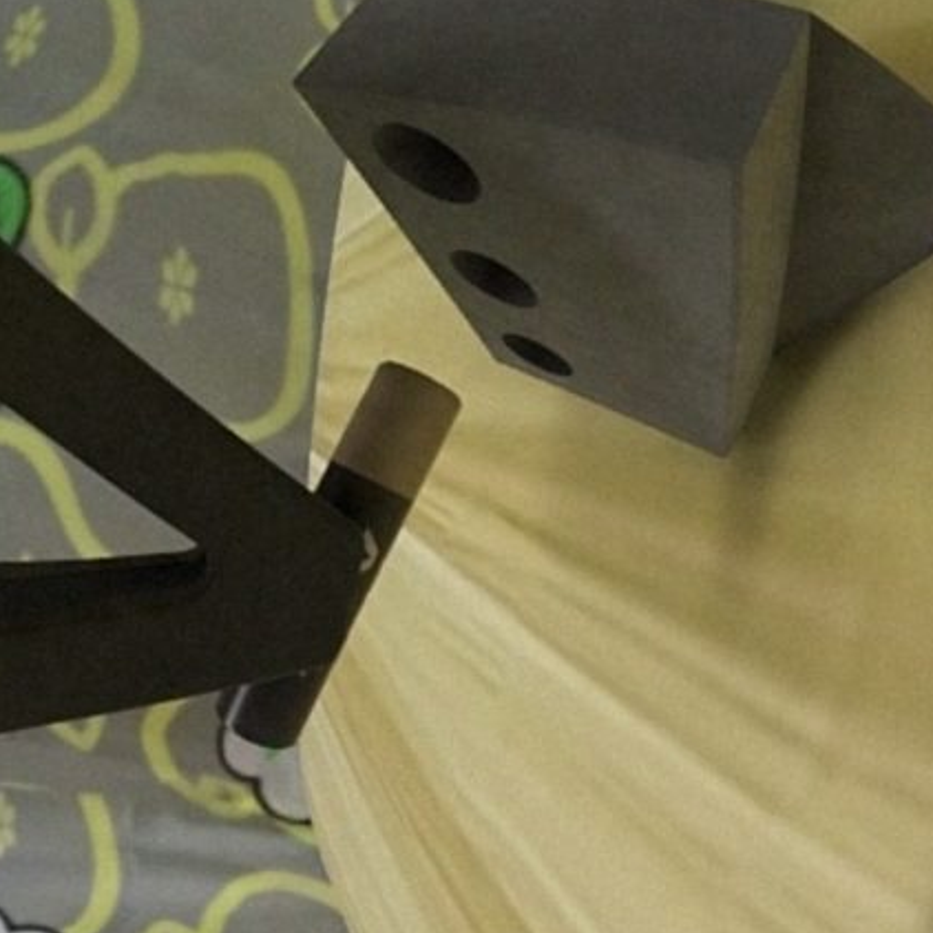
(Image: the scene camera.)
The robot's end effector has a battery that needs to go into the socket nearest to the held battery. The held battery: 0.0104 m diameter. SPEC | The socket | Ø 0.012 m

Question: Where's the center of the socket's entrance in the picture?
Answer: [493, 279]
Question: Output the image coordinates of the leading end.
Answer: [423, 381]
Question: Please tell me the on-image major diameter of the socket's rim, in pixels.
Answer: 101 px
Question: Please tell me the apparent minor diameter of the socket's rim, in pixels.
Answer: 34 px
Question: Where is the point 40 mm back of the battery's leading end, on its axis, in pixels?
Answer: [265, 701]
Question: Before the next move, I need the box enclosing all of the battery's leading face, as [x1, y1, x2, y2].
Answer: [381, 358, 465, 403]
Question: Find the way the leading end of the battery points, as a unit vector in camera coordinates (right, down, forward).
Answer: [0.44, -0.89, 0.12]
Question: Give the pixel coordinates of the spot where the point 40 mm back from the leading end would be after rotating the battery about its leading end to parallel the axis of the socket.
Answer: [251, 694]
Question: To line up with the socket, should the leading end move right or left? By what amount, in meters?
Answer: Right, 0.0011 m
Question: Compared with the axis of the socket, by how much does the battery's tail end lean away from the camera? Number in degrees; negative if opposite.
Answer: 0
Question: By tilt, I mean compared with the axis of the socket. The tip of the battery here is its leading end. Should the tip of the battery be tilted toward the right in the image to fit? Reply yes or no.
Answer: yes
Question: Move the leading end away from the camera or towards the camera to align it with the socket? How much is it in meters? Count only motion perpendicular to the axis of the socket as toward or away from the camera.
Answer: Away, 0.0030 m
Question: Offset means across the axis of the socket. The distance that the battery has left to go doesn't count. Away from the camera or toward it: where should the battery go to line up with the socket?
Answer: Away from it
